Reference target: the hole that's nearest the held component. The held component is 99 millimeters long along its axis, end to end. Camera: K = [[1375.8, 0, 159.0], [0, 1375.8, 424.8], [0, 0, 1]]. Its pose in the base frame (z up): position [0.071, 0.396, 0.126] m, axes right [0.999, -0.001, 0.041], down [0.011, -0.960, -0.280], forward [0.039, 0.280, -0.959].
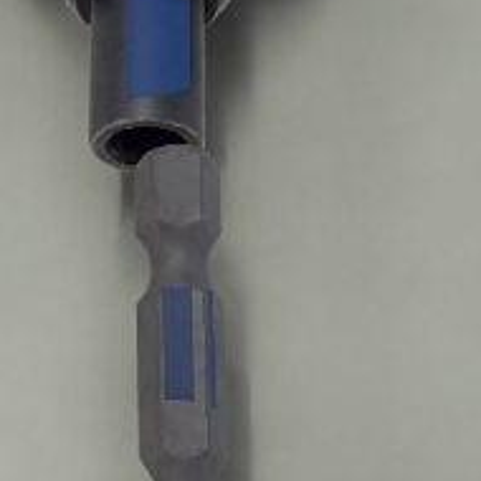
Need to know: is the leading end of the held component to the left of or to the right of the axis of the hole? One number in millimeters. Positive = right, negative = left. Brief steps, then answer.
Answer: Leading end at [176, 157], hole at [147, 147]
Gap along the axis ≈ 4.6 mm
Pushed straight in, it lands at [176, 107]
Its miss has a component of 29.1 px right
Scale that way ≈ 11.59 px/mm
Offset = 29.1 / 11.59 = 2.5 mm
Answer: 2.5
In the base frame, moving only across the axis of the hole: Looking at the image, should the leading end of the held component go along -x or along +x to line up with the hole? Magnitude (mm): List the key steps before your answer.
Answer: Move right ≈ -2.5 mm, along [1.00, 0.00, 0.04]
Move to the far side ≈ 7.1 mm, along [0.04, 0.00, -1.00]
x: -2.5 × 1.0 + 7.1 × 0.04 = -2.2 mm
Answer: -x, 2.2 mm
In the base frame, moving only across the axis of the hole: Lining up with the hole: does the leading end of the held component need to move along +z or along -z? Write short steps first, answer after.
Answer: Move right ≈ -2.5 mm, along [1.00, 0.00, 0.04]
Move to the far side ≈ 7.1 mm, along [0.04, 0.00, -1.00]
z: -2.5 × 0.04 + 7.1 × -1.0 = -7.2 mm
Answer: -z
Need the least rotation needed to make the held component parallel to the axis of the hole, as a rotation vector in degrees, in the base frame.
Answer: [-4, 0, -1]
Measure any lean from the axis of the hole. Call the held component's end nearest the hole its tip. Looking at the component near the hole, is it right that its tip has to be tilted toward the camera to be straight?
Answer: No
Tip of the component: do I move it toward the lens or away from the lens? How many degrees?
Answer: Away from the lens, 4°
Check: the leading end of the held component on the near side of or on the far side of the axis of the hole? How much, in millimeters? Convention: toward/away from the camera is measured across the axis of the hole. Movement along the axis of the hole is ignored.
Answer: near side, 7.1 mm
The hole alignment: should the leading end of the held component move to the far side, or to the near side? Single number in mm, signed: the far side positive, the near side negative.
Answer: 7.1
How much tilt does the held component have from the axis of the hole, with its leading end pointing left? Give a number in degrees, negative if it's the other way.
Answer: 1
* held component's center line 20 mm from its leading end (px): [182, 391]
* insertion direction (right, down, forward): [0.00, -0.96, 0.28]
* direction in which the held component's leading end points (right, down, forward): [-0.02, -0.98, 0.21]
